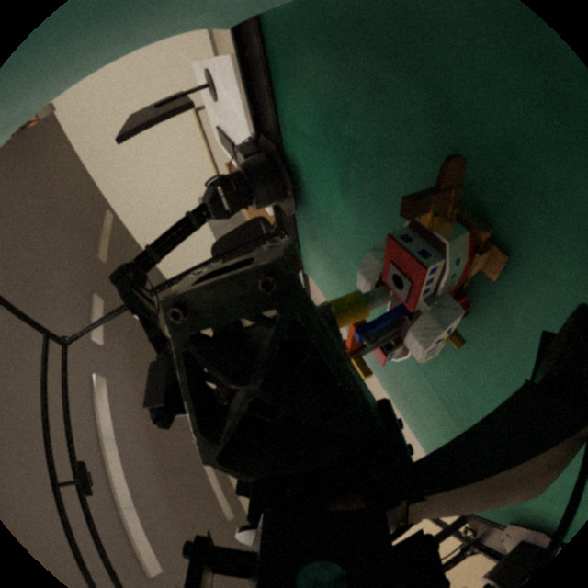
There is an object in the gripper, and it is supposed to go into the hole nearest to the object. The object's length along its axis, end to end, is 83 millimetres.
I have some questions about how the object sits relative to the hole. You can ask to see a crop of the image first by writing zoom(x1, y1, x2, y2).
zoom(300, 240, 440, 380)
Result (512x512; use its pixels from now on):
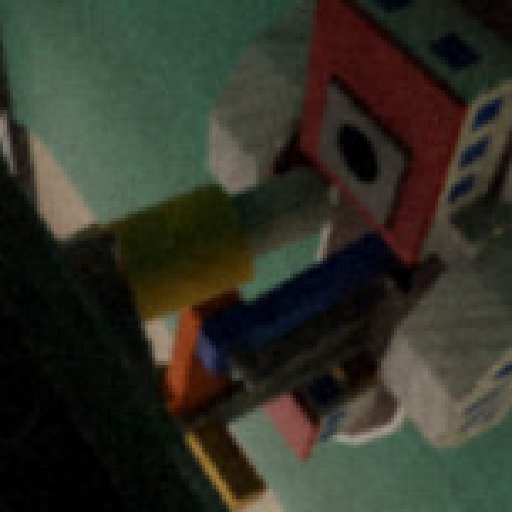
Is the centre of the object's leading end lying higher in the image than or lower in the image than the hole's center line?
Lower
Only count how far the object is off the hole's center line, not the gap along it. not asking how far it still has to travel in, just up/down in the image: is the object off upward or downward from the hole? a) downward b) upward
a
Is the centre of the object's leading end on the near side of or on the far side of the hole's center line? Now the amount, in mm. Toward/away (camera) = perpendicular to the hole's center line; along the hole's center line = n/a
Near side, 7.6 mm
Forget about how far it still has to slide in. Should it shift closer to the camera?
No
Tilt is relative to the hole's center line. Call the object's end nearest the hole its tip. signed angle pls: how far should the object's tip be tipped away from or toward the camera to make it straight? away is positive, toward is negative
+8°
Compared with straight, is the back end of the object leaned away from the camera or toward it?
Away from the camera
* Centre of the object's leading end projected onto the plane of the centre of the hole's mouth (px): [381, 161]
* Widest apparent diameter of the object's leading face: 61 px
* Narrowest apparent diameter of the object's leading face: 19 px
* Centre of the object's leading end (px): [321, 194]
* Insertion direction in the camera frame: [0.89, -0.43, 0.14]
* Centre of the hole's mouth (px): [357, 153]
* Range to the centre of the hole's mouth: 21.4 cm
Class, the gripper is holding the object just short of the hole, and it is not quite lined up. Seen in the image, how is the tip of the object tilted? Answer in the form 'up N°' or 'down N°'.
down 6°
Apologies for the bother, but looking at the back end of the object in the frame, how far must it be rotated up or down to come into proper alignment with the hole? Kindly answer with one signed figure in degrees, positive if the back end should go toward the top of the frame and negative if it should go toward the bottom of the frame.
-6°
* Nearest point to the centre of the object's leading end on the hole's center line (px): [298, 185]
